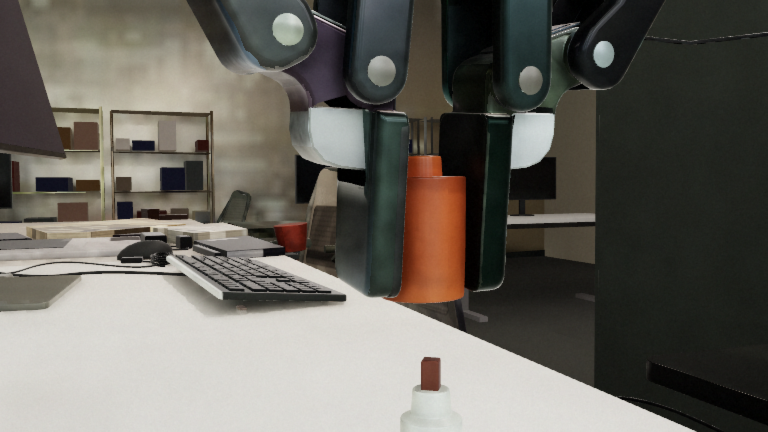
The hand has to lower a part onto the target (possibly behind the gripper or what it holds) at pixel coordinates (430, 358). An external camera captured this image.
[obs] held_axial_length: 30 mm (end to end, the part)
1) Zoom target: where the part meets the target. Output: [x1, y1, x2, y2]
[290, 160, 550, 420]
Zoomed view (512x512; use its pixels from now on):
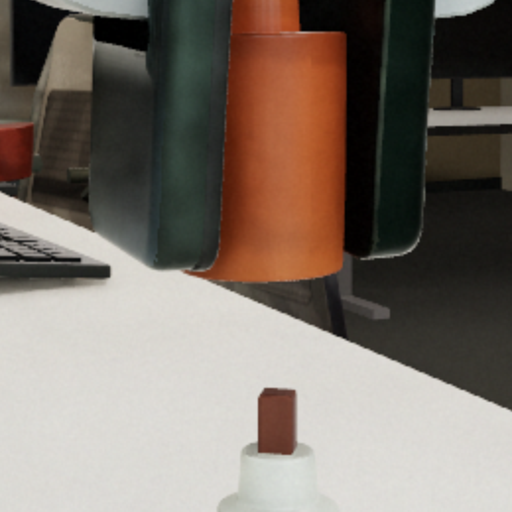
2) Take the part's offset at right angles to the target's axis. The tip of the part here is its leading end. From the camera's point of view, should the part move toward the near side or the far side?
Toward the near side.
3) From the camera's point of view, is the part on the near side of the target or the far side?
The far side.
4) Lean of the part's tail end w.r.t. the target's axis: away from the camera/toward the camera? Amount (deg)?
0 degrees
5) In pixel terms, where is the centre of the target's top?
(277,391)
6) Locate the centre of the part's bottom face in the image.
(259,268)
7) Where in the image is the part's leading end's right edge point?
(343,267)
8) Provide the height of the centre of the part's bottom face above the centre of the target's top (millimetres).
11
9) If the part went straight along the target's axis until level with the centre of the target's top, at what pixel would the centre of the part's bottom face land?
(260,368)
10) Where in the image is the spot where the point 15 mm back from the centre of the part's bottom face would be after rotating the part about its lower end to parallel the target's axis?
(259,132)
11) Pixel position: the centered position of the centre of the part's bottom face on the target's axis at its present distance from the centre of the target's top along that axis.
(277,284)
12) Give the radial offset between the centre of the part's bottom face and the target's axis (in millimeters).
10
